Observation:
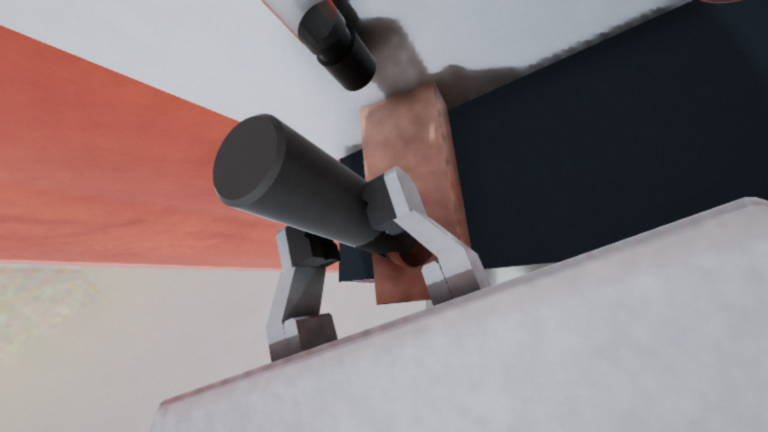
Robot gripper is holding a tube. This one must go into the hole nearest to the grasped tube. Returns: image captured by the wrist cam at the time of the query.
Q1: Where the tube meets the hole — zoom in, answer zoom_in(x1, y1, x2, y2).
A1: zoom_in(240, 90, 500, 350)
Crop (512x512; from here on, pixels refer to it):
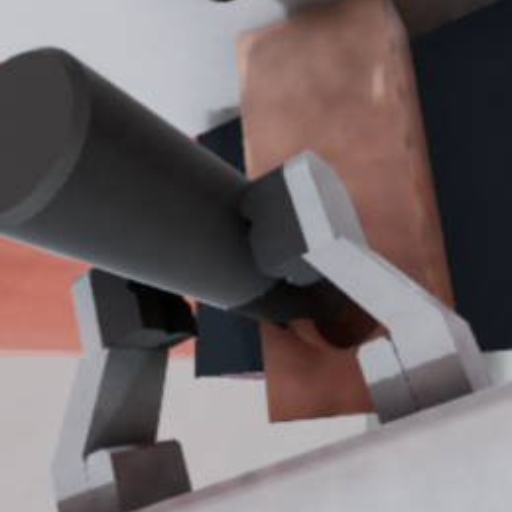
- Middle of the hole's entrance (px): (334, 292)
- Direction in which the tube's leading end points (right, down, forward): [0.46, 0.26, 0.85]

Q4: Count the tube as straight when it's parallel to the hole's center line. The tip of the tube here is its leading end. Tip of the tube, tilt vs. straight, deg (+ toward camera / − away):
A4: 3.2°

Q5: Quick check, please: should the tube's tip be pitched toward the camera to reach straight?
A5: No

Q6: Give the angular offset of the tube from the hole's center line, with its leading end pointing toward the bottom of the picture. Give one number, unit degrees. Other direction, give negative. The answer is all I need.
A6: 3.2

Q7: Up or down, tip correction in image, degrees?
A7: Up 3.2°
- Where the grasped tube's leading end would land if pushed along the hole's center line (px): (306, 281)
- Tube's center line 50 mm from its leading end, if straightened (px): (193, 240)
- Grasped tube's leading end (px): (304, 280)

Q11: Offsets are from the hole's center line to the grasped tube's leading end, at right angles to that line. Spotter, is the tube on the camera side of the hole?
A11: No

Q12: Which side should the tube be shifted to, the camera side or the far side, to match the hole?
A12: The camera side, 8 mm.
